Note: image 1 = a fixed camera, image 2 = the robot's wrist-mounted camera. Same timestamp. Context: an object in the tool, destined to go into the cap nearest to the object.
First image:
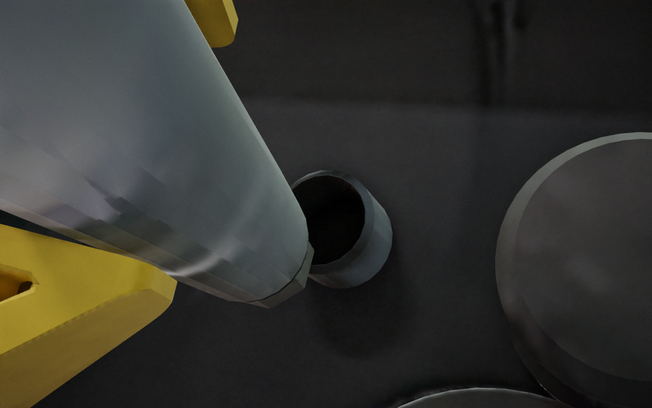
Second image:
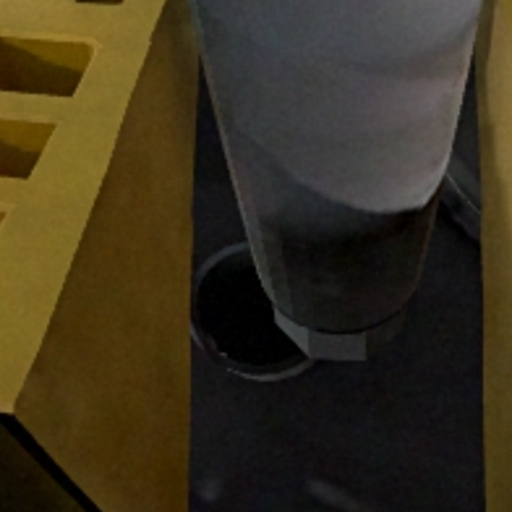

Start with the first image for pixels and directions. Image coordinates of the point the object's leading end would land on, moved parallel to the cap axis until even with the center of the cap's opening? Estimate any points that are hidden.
(299, 278)
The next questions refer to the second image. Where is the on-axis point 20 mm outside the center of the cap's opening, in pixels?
(246, 290)
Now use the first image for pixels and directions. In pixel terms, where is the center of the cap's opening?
(320, 219)
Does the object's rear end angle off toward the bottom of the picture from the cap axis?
yes
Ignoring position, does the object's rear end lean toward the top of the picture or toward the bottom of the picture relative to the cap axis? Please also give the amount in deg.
down, 3°
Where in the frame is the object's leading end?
(264, 258)
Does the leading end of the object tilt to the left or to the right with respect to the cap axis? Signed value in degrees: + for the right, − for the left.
-13
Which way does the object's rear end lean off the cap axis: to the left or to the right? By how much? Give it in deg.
right, 13°
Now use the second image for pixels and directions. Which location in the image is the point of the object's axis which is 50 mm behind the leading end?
(337, 152)
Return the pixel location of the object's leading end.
(340, 304)
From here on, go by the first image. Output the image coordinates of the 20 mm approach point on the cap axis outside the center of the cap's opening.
(287, 191)
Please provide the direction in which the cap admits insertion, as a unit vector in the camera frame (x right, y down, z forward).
[0.34, 0.31, 0.89]
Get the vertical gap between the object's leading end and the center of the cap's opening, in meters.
0.0194 m
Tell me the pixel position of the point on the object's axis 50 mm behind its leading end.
(195, 187)
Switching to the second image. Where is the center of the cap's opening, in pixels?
(257, 306)
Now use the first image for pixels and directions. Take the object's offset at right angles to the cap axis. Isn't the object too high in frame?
No
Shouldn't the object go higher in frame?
Yes
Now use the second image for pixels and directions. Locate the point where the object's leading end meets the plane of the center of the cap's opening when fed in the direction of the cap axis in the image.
(342, 318)
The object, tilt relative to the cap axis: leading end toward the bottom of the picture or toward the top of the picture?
down
